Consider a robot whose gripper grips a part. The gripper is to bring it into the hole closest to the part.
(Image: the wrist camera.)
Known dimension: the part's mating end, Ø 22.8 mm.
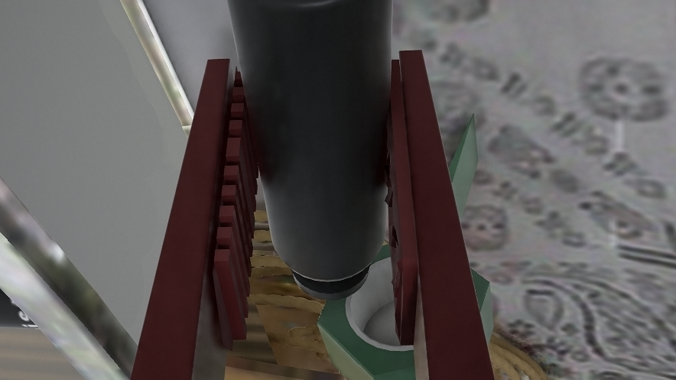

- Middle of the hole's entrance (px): [402, 300]
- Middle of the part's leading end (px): [330, 268]
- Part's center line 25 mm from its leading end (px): [325, 204]
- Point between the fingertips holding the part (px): [317, 107]
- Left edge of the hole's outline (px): [351, 314]
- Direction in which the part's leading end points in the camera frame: [0.08, 0.56, 0.82]
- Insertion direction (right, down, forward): [0.22, 0.66, 0.72]
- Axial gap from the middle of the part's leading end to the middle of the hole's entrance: 16 mm
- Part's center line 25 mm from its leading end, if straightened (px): [306, 192]
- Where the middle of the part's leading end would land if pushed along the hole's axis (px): [343, 309]
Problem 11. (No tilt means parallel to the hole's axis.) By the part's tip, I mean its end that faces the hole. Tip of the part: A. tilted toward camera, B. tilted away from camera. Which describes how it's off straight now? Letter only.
B
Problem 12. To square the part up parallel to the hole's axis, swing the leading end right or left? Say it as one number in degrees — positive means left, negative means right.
-7
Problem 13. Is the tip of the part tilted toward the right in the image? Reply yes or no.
no
